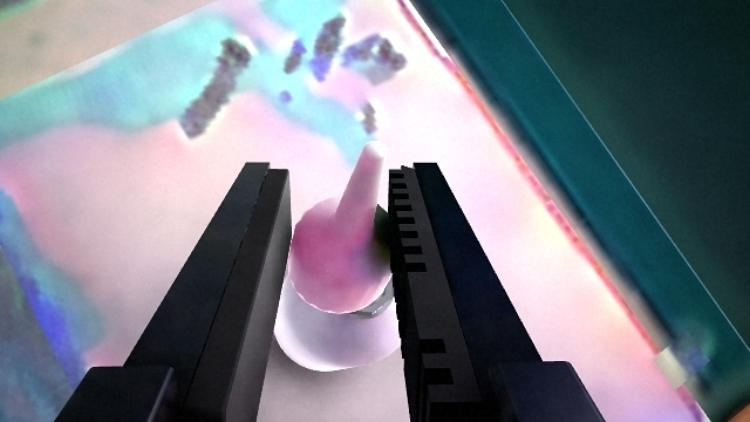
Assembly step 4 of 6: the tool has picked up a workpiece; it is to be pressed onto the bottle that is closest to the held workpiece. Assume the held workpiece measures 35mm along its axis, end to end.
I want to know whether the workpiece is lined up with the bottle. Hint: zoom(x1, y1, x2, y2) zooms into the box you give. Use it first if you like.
zoom(220, 70, 530, 380)
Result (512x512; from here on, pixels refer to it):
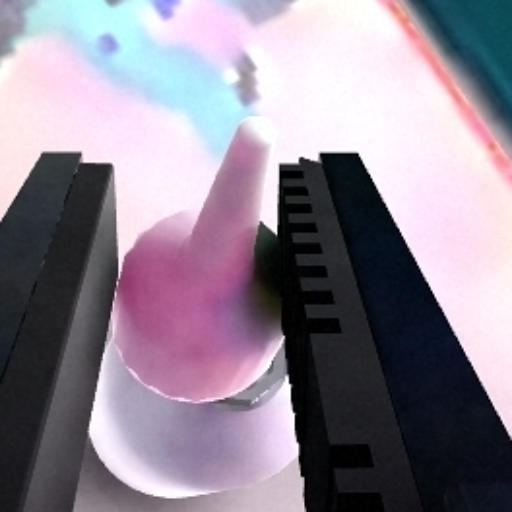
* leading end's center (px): [195, 325]
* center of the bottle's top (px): [239, 353]
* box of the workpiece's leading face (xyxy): [111, 250, 278, 406]
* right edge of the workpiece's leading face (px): [278, 329]
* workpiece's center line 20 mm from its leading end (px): [222, 228]
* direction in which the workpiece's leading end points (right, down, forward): [-0.16, 0.47, 0.87]
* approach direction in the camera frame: [-0.12, 0.28, 0.95]
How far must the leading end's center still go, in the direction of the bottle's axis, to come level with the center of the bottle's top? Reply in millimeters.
Unclear when looking along the axis: about 32 to 46 mm. A look from the side would help.
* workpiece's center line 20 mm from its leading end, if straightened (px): [210, 275]
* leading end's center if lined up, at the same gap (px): [274, 293]
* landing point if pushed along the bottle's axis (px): [178, 378]
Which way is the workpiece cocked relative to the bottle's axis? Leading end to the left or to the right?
left
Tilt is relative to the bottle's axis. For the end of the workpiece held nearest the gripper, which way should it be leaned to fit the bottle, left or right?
left
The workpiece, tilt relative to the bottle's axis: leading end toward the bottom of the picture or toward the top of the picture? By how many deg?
12° down
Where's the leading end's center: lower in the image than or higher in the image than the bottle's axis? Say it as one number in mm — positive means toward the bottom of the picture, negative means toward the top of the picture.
3.4
